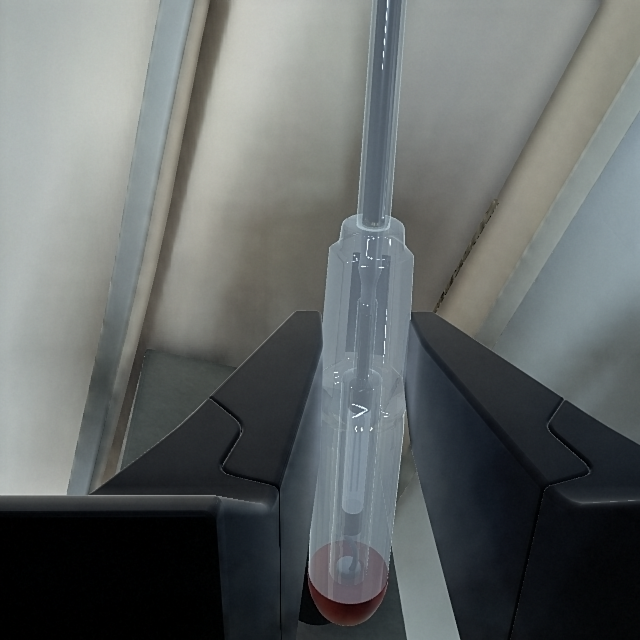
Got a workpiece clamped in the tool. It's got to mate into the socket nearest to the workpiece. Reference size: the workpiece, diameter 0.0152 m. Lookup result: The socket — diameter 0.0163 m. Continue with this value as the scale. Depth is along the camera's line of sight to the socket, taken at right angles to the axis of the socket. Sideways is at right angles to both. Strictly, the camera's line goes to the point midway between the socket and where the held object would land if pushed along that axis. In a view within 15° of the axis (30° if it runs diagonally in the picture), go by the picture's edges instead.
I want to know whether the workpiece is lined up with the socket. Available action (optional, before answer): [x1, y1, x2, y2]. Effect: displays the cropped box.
[200, 260, 580, 640]
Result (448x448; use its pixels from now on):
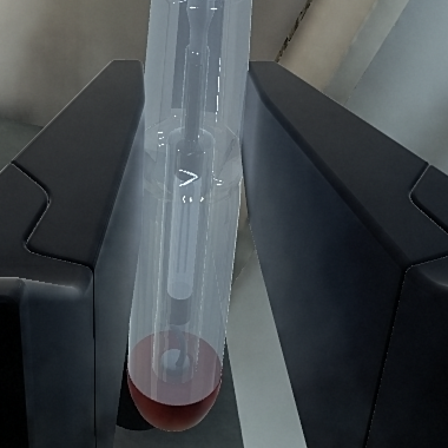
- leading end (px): [172, 402]
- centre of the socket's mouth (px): [131, 388]
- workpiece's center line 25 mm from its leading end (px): [180, 289]
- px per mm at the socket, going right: 5.5
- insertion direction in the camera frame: [-0.32, 0.77, 0.56]
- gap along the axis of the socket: 15.2 mm
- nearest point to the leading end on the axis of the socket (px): [159, 340]
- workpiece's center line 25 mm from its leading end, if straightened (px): [230, 310]
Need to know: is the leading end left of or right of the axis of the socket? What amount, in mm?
7.1 mm right
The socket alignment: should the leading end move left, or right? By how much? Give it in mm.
7.1 mm left
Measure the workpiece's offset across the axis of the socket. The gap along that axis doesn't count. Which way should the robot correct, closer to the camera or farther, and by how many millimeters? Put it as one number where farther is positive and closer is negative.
+9.2 mm
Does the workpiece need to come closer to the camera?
No.
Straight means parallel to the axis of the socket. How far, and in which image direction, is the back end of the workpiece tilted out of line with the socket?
18.2° to the left
